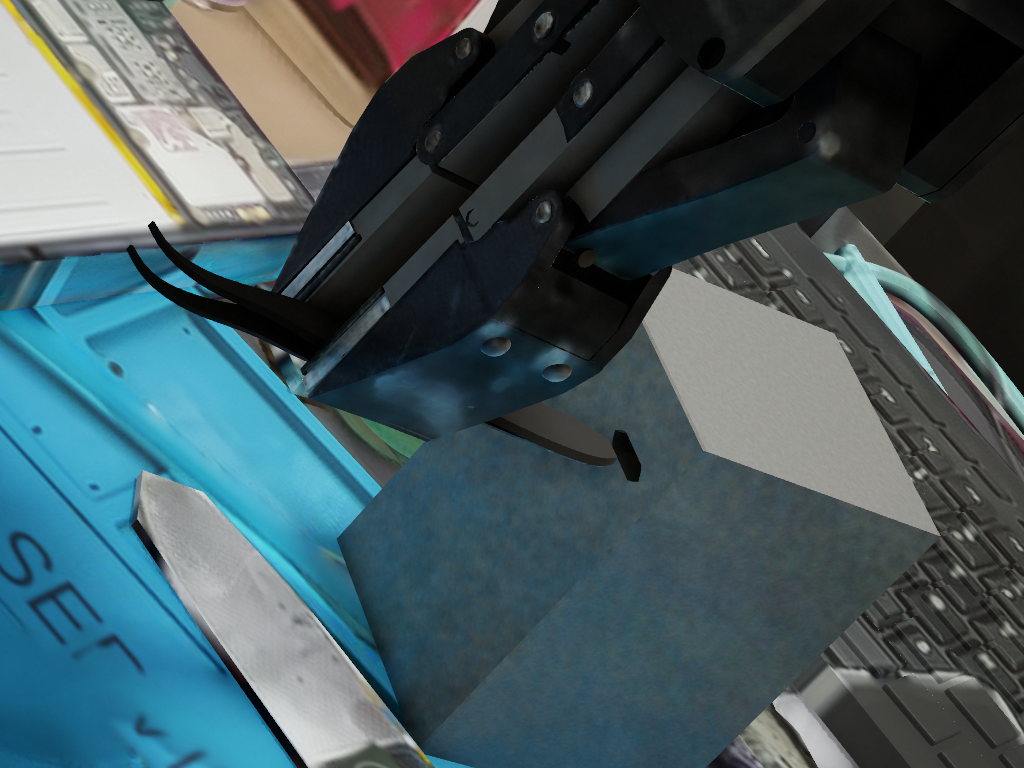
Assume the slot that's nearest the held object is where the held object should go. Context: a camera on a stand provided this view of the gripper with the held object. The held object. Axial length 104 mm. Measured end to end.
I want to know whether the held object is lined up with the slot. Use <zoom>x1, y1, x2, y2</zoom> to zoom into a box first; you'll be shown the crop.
<zoom>420, 310, 760, 650</zoom>
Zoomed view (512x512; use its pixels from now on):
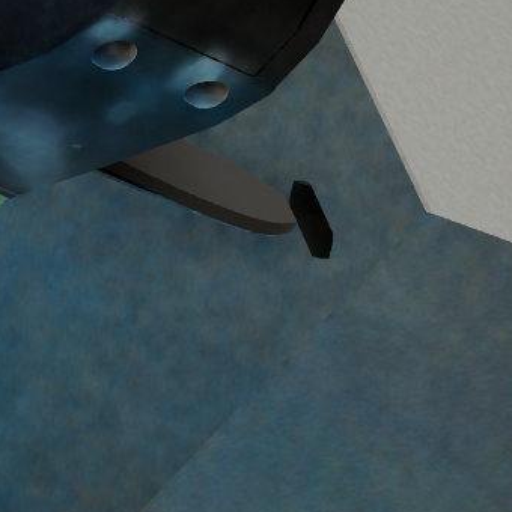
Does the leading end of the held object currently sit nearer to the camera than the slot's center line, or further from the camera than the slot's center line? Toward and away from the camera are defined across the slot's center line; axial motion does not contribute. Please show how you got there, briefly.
Leading end at (285, 215), slot at (311, 219)
Gap along the axis ≈ 11.9 mm
Pushed straight in, it lands at (359, 241)
Its miss has a component of 52.6 px nearer to the camera
Scale that way ≈ 5.63 px/mm
Offset = 52.6 / 5.63 = 9.3 mm
Answer: Nearer
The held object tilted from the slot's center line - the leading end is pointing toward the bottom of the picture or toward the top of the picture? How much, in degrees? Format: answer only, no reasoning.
2° down
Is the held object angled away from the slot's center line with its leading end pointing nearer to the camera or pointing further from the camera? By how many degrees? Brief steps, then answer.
If it were straight, the held object would be seen about 50° from end-on
It's seen about 46° from end-on
Its rear end leans 50 - 46 = 4° nearer to the camera, so its leading end points further from the camera
Answer: 4° further
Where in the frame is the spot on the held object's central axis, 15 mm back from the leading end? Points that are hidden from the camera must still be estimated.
(195, 179)
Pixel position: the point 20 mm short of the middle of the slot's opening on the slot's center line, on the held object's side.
(186, 175)
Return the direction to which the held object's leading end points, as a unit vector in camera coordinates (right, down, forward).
[0.69, 0.28, 0.67]
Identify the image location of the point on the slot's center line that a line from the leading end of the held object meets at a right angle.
(237, 193)
